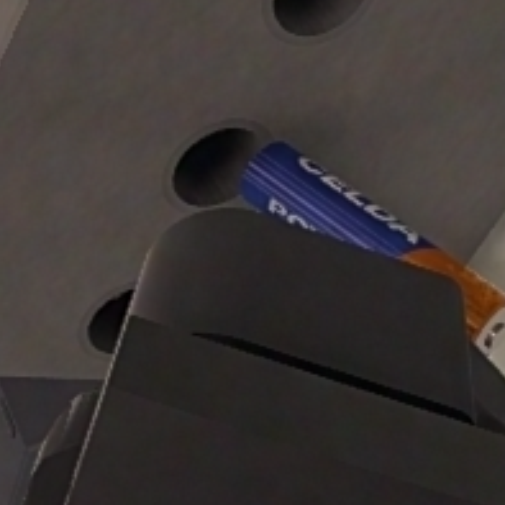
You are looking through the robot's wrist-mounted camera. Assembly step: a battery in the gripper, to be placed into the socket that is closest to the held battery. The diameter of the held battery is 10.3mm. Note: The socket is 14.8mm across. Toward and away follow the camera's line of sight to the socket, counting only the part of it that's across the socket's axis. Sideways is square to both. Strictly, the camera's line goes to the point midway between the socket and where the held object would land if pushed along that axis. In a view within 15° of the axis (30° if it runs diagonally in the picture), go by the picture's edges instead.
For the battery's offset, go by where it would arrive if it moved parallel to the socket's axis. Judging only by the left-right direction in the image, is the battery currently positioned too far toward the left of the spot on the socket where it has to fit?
No

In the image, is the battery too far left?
No

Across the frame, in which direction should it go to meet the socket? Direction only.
left

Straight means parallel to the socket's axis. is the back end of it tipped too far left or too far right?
right

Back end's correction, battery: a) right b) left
b
